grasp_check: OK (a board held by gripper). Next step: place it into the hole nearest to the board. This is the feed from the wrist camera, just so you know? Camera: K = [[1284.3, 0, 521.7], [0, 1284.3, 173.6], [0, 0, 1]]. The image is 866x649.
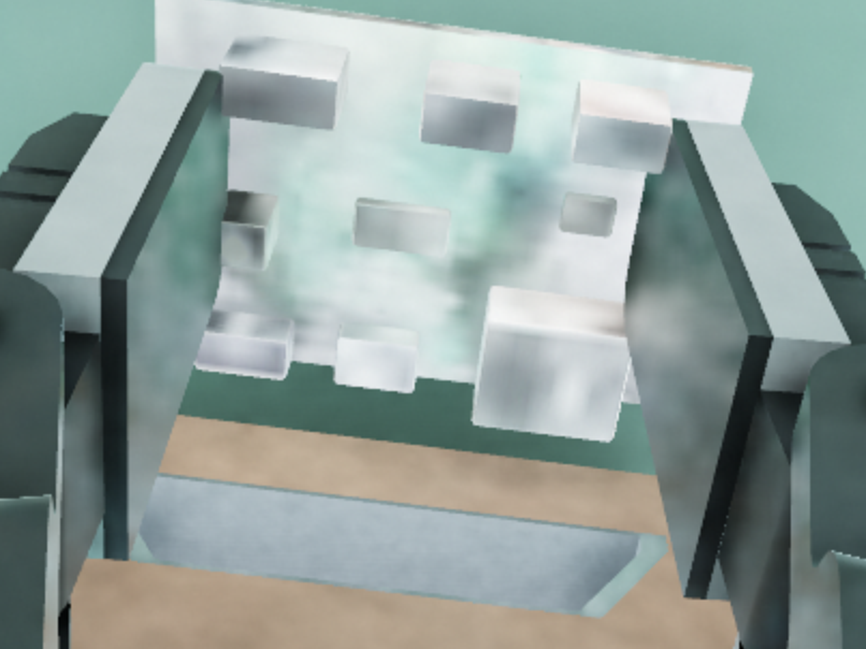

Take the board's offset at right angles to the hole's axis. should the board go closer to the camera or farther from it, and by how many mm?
closer to the camera, 3.6 mm
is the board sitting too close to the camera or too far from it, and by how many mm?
too far from the camera, 3.6 mm
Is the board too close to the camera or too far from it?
Too far
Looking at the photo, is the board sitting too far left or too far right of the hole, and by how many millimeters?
Too far right, 2.2 mm
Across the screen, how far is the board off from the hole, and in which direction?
2.2 mm to the right
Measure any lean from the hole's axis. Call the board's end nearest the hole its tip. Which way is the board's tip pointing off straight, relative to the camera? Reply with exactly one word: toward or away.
away
